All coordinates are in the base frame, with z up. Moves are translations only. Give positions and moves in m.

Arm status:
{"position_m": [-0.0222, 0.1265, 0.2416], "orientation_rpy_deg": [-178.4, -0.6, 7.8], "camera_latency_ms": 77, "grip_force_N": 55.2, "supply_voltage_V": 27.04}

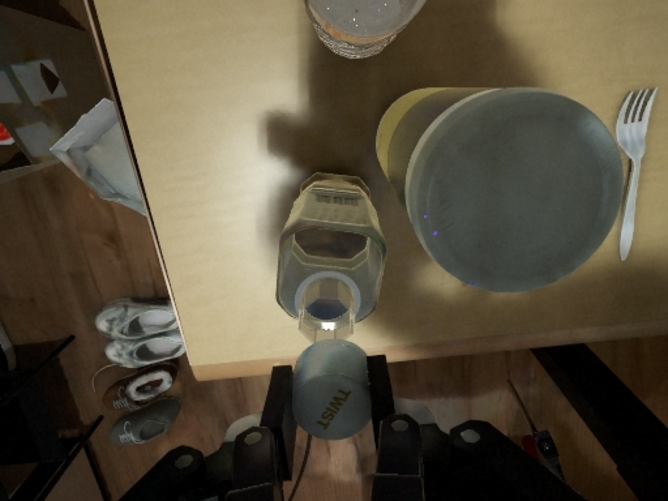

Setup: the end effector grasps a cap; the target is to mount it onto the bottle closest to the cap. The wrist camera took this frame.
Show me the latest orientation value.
[-178.4, -0.6, 7.8]
